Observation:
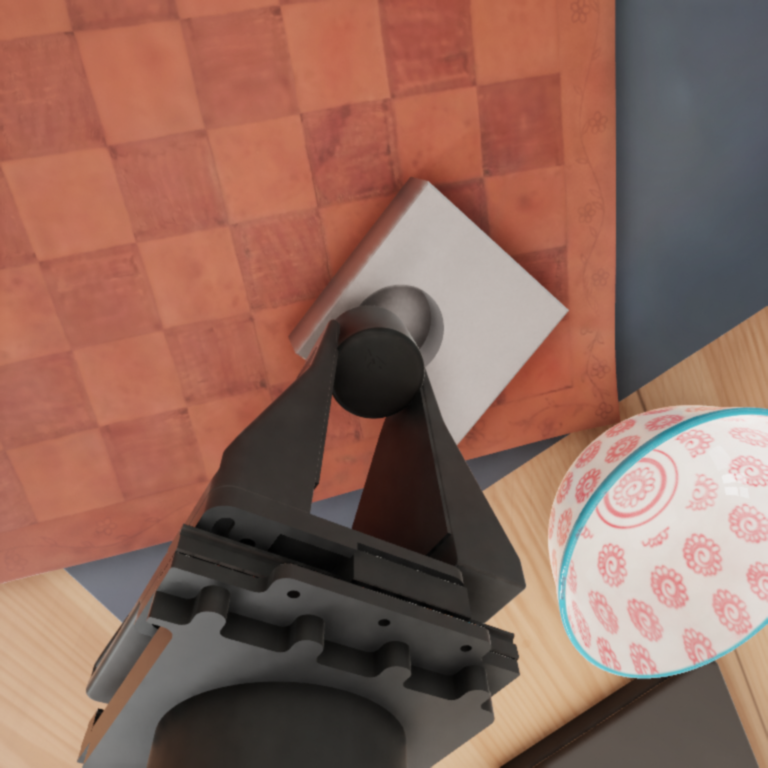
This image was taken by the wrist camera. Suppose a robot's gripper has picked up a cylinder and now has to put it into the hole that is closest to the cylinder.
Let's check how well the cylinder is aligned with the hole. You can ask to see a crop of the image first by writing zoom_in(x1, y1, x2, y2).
zoom_in(260, 230, 510, 480)
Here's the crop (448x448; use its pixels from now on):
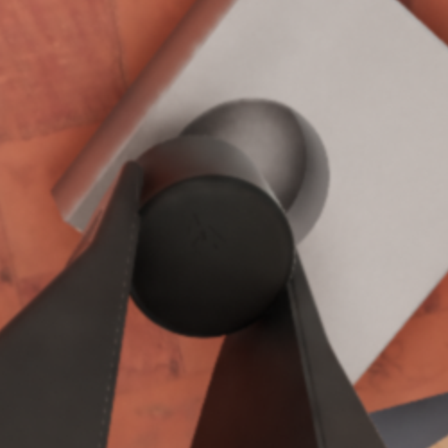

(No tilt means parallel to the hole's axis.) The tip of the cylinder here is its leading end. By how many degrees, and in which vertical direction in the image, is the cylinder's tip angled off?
2° up

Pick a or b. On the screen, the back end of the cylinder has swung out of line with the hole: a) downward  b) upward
a

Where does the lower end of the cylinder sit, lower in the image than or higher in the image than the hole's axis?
lower

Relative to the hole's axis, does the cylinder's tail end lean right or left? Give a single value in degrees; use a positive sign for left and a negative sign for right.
+7

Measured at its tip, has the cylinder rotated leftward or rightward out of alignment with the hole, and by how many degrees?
Rightward, 7°

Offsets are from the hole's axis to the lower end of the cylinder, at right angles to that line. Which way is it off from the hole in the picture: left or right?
Left

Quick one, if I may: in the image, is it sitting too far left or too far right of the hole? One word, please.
left
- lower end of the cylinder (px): (191,210)
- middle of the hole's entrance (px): (245,185)
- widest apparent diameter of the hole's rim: 178 px
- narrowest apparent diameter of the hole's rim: 162 px
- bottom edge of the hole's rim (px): (245,268)
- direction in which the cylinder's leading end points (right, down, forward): [-0.15, -0.40, 0.90]
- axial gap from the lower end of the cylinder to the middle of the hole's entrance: 4.5 mm
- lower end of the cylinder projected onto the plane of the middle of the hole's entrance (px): (185,203)
